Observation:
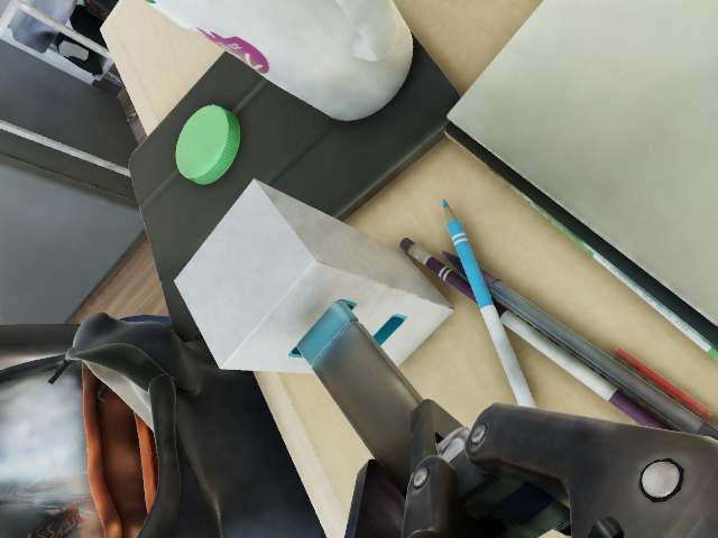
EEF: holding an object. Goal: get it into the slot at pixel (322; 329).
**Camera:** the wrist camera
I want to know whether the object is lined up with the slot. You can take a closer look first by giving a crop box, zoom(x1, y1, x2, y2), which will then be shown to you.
zoom(160, 140, 450, 430)
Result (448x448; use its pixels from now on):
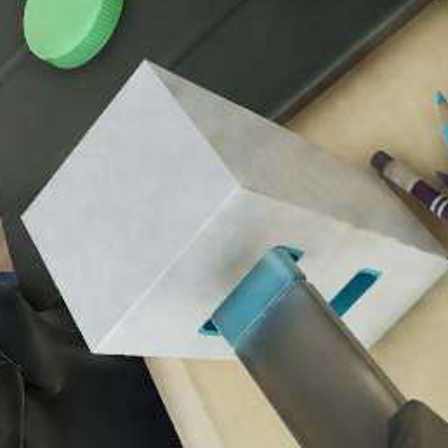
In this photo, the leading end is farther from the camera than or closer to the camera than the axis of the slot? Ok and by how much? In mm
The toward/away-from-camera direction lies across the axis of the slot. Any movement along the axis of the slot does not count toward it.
17 mm closer
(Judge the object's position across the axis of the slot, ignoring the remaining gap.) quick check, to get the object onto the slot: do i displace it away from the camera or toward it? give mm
away from the camera, 17 mm
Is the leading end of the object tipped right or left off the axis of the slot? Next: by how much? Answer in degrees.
1.9° left
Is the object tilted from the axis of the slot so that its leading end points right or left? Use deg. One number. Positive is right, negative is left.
-1.9
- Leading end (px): (246, 282)
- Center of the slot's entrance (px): (251, 292)
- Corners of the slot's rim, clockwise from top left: (273, 248), (301, 256), (230, 332), (199, 329)
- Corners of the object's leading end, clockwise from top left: (269, 244), (286, 248), (224, 318), (206, 316)
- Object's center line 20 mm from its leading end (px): (293, 345)
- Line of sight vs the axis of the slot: 61.9°
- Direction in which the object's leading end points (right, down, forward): [-0.57, -0.65, 0.50]
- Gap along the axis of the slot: 6 mm
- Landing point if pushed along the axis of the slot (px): (233, 264)
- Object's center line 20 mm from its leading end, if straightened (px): (291, 347)
